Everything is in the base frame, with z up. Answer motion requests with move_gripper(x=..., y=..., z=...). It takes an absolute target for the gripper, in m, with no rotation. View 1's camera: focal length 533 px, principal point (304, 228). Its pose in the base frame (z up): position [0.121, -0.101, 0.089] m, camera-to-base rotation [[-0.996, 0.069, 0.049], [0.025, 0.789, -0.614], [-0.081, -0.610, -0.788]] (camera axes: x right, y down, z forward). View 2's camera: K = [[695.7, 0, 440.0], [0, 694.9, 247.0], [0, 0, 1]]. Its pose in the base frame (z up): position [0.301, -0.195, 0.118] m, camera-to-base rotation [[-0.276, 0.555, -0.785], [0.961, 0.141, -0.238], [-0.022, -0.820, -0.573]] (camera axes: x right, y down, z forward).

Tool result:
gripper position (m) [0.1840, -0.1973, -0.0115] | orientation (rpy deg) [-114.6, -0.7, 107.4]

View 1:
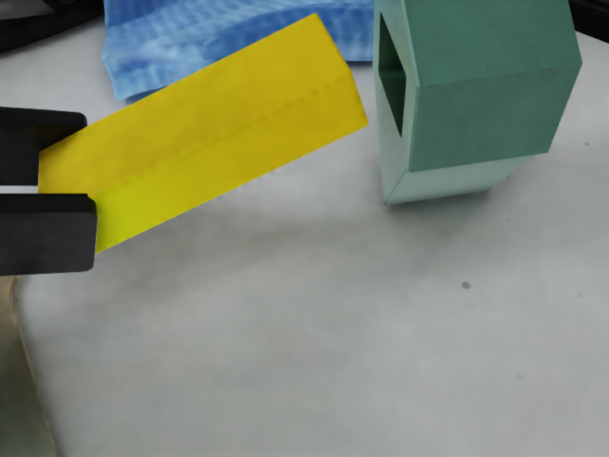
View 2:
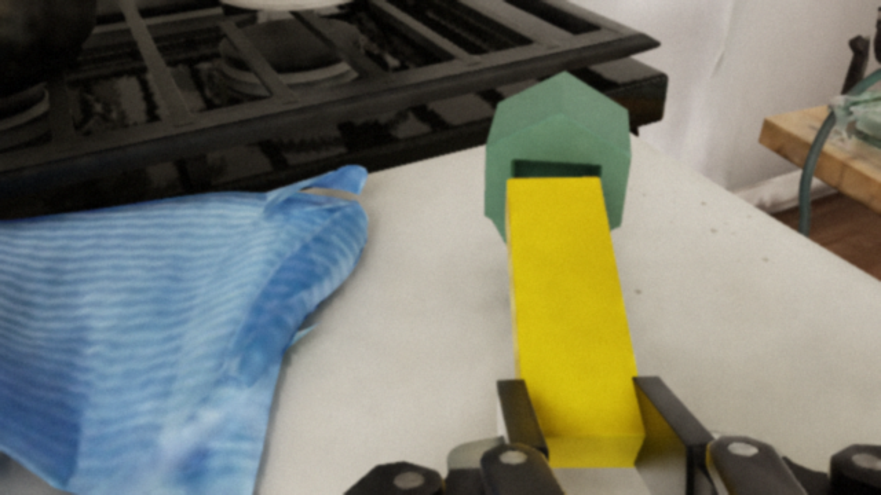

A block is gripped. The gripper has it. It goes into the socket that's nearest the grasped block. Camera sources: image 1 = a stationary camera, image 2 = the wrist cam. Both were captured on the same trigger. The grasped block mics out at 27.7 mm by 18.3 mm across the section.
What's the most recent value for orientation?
[-114.6, -0.7, 107.4]

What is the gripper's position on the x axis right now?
0.1840
